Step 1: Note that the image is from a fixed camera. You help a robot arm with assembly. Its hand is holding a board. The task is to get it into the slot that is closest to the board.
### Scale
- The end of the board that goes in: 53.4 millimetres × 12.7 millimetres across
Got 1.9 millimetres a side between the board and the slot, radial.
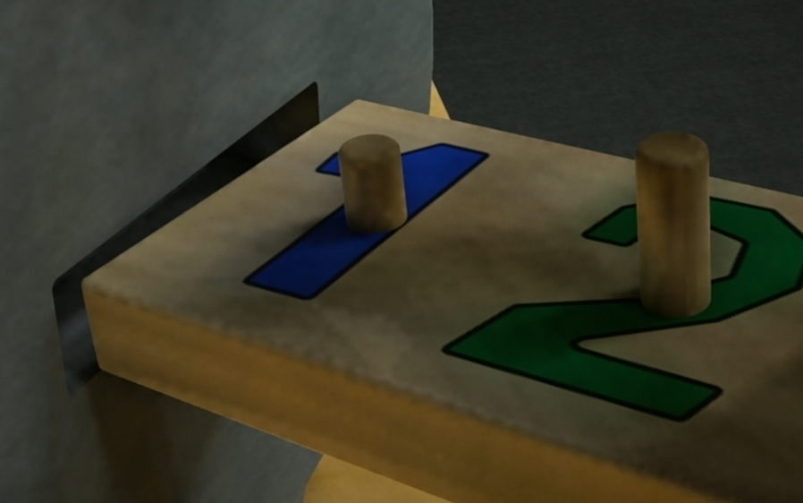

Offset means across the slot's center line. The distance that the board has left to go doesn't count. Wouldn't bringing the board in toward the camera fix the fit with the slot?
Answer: No

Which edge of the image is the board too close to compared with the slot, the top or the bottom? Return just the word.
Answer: top

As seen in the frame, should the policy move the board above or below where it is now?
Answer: Below

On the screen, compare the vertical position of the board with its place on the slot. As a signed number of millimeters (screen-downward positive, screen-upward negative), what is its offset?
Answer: -1.5 mm

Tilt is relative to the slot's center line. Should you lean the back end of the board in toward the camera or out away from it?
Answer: away
